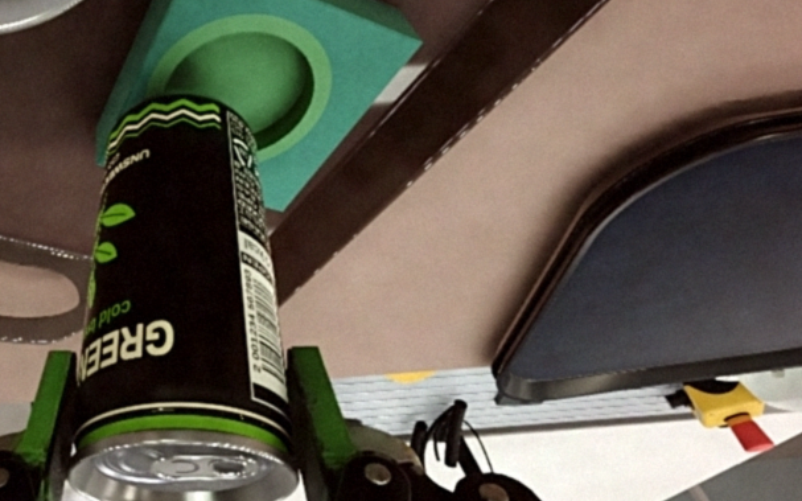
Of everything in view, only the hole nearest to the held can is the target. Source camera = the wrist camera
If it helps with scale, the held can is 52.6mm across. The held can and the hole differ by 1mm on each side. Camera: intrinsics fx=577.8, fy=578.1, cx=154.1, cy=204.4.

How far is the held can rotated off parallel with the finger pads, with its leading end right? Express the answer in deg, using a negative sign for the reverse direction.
+1
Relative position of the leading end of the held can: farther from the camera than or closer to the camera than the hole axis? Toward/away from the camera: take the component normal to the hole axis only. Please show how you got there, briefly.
Leading end at (180, 136), hole at (238, 99)
Gap along the axis ≈ 6.0 mm
Pushed straight in, it lands at (179, 126)
Its miss has a component of 12.4 px farther from the camera
Scale that way ≈ 2.14 px/mm
Offset = 12.4 / 2.14 = 5.8 mm
Answer: farther
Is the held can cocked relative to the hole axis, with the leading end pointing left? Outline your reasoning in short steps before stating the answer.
Leading end at (180, 136)
50 mm back along its center line: (181, 244)
If it were straight, that would be at (197, 242)
The difference has a component of 16.0 px left
At about 3.26 px/mm, that's 16.0 / 3.26 = 4.9 mm
Its rear end leans asin(4.9 / 50) = 6° that way, so its leading end points right
Answer: no
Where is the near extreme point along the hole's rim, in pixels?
(227, 34)
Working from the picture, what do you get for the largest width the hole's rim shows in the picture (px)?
155 px
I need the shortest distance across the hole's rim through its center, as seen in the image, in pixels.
121 px
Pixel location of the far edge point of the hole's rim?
(246, 154)
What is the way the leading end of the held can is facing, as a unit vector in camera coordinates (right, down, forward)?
[0.03, -0.74, 0.67]
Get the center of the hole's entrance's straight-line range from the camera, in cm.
21.3 cm
